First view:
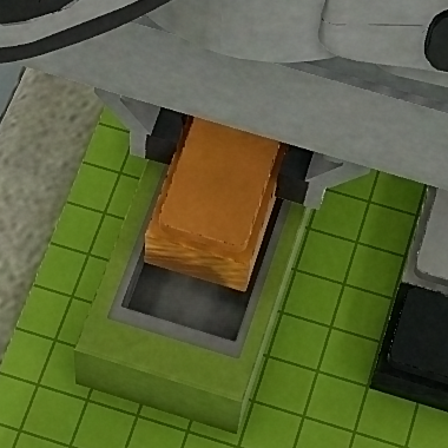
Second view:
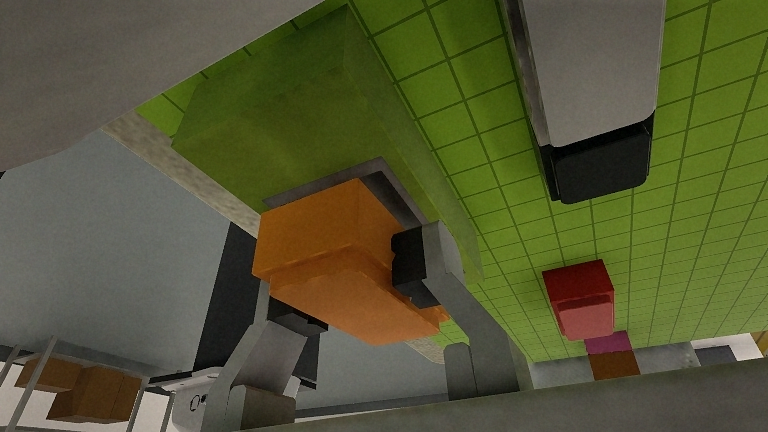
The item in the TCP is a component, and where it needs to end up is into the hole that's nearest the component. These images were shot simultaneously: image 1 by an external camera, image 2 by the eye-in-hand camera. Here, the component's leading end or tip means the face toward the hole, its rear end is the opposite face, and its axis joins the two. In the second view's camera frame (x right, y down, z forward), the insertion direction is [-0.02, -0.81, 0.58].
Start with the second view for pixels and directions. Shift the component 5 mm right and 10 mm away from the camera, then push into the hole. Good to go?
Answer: Yes. It's already straight, so go ahead.
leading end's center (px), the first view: (225, 187)
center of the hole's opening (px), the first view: (211, 229)
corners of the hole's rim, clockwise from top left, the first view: (189, 123), (298, 155), (235, 341), (120, 306)
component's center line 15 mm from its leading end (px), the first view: (227, 164)
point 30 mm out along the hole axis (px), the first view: (216, 180)
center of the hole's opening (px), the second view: (379, 242)
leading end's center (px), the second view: (365, 246)
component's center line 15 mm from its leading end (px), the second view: (366, 288)
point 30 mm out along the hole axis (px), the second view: (380, 323)
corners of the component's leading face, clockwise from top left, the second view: (260, 212), (357, 176), (443, 271), (369, 289)
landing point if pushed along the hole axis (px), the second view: (365, 227)
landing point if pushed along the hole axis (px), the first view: (223, 199)
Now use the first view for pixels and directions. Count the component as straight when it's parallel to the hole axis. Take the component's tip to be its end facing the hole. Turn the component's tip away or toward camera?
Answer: toward
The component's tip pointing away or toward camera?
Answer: away
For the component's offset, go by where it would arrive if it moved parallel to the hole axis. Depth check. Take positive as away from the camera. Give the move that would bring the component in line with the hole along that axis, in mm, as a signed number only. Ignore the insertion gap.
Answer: -11
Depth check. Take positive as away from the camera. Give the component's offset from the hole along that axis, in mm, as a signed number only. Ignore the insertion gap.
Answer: +11
